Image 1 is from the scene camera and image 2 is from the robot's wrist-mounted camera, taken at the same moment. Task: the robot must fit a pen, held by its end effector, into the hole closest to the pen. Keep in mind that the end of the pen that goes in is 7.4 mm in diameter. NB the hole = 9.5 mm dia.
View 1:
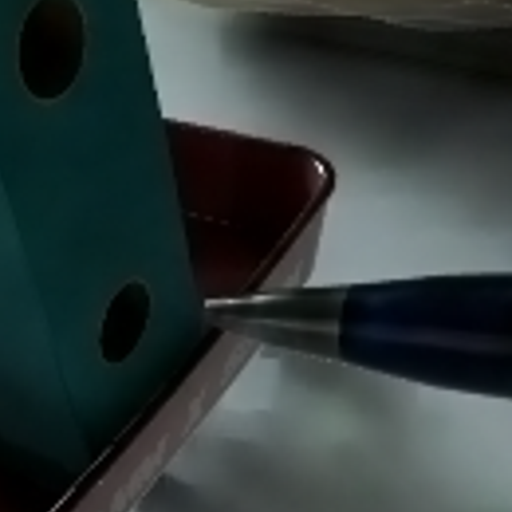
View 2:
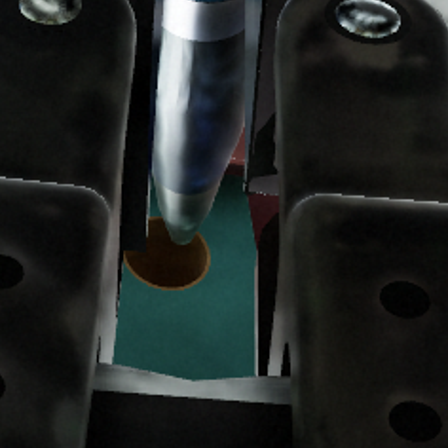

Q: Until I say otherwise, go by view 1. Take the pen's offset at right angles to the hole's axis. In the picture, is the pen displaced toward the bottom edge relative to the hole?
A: No
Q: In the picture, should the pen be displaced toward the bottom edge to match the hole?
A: Yes
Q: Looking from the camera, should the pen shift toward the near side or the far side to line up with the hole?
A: Far side
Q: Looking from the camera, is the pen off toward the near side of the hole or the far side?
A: Near side
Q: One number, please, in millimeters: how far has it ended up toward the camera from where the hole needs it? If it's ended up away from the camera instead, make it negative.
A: +3.7 mm
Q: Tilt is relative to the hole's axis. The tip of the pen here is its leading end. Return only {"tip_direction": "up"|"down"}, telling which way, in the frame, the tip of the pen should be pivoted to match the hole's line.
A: {"tip_direction": "up"}
